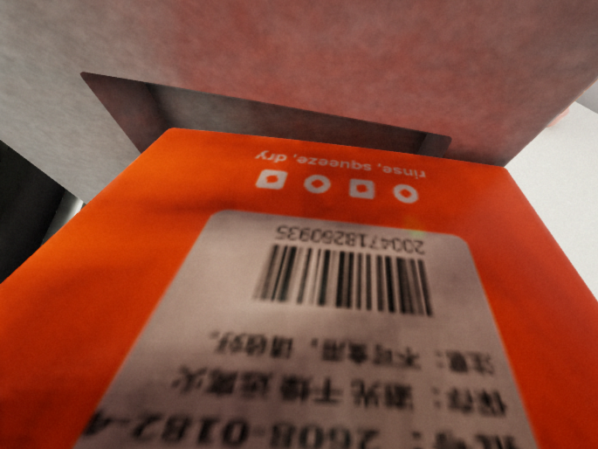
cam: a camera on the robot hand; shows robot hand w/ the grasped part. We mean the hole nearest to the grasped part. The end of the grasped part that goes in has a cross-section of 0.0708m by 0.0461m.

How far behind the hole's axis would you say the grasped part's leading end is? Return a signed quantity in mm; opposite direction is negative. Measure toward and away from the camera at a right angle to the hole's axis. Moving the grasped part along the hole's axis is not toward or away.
3

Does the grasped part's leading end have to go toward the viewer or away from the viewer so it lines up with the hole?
Toward

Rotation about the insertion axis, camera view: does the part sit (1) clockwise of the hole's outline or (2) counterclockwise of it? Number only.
2

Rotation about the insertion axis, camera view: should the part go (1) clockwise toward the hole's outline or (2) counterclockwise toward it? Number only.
1

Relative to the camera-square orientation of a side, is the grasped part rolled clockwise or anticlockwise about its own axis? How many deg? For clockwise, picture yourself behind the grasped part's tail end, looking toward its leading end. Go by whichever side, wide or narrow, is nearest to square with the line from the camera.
4° clockwise

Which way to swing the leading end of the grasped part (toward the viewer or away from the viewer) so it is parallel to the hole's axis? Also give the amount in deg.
2° toward

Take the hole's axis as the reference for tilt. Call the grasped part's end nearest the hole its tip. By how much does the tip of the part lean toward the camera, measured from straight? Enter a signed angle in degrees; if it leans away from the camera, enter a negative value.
-2°
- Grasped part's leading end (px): (336, 211)
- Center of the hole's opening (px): (286, 189)
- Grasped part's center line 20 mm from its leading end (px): (331, 278)
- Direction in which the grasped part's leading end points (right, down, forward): [0.06, -0.78, 0.62]
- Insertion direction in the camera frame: [0.07, -0.80, 0.59]
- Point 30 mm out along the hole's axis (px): (254, 302)
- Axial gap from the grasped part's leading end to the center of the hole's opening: 3 mm
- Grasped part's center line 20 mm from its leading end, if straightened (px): (331, 279)
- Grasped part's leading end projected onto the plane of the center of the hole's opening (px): (336, 204)
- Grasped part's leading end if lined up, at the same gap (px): (284, 196)
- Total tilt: 2°
